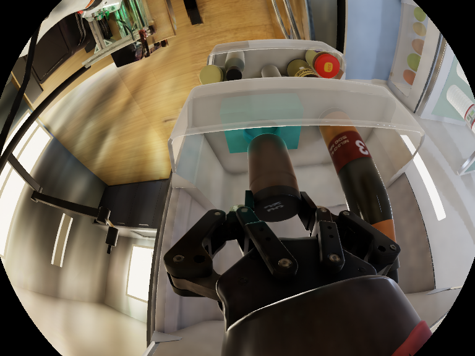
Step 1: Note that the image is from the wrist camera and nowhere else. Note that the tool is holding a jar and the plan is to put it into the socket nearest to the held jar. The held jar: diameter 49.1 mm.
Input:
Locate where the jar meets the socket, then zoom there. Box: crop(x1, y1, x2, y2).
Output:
crop(210, 80, 360, 230)
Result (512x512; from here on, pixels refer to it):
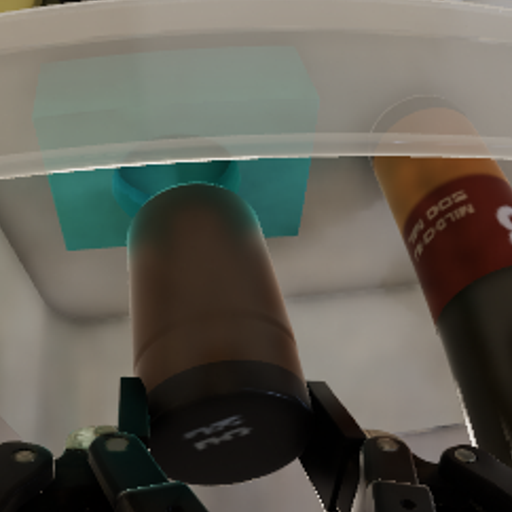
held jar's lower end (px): (192, 232)
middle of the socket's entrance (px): (176, 184)
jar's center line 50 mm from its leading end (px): (210, 330)
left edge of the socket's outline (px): (112, 192)
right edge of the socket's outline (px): (240, 177)
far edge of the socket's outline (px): (182, 228)
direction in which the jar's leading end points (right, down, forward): [0.01, -0.74, 0.68]
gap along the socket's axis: 20.1 mm
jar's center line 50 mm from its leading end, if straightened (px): (205, 346)
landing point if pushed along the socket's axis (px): (187, 195)
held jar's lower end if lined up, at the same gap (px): (180, 221)

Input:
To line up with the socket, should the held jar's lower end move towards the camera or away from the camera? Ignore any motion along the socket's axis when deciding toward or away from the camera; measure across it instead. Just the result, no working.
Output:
towards

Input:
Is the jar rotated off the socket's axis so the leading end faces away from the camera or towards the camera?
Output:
away

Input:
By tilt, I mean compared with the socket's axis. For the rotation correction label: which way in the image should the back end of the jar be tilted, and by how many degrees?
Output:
Left, 2°

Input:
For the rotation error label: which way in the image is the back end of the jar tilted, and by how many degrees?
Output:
Right, 2°
